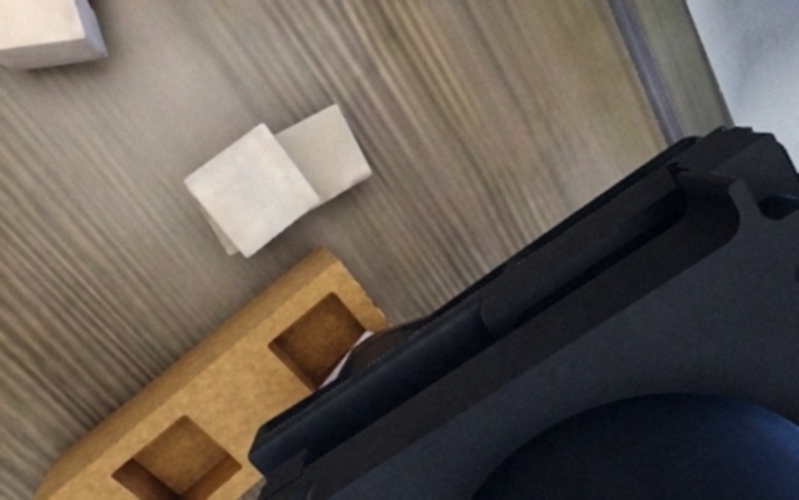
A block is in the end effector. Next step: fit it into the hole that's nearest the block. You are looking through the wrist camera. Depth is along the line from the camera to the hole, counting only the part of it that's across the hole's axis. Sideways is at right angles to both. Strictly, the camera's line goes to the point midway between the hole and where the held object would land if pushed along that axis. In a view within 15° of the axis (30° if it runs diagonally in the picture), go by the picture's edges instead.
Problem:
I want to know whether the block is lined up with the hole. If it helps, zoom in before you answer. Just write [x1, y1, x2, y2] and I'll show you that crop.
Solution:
[200, 170, 530, 500]
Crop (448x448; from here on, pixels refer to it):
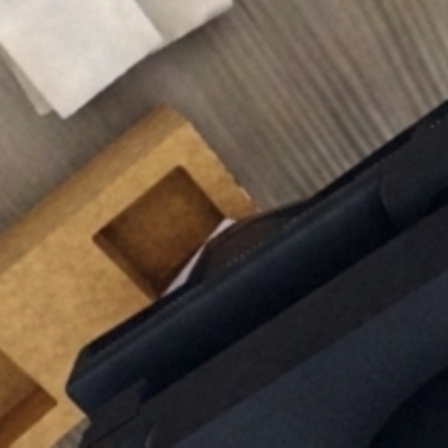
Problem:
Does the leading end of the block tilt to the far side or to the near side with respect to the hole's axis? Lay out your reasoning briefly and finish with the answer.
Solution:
Leading end at (228, 294)
10 mm back along its center line: (243, 301)
If it were straight, that would be at (238, 310)
The difference has a component of 4.3 px to the near side
At about 3.47 px/mm, that's 4.3 / 3.47 = 1.2 mm
Its rear end leans asin(1.2 / 10) = 7° that way, so its leading end points to the far side
Answer: far side
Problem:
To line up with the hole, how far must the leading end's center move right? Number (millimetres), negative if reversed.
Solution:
-5.6
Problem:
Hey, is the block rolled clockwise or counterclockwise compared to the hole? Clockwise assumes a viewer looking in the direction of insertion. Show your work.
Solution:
Across its leading end, its midline runs from (193, 340) to (261, 250)
Matched to the hole, that would run from (189, 336) to (264, 254)
So it's rolled about 5° counterclockwise
Answer: counterclockwise
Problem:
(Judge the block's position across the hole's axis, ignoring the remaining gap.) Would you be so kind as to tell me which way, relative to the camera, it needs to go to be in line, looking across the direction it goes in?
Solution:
Toward the camera
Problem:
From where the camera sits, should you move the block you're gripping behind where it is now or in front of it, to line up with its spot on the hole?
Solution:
In front
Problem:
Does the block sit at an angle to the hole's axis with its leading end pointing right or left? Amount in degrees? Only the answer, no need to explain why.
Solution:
13 degrees left
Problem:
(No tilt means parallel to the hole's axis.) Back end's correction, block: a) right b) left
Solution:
b
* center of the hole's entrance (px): (170, 238)
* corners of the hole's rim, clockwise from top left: (89, 237), (180, 162), (245, 240), (161, 313)
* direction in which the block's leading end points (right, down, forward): [-0.45, 0.07, 0.89]
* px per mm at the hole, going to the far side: 3.4
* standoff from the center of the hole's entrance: 8.4 mm
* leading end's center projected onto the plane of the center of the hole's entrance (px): (220, 281)
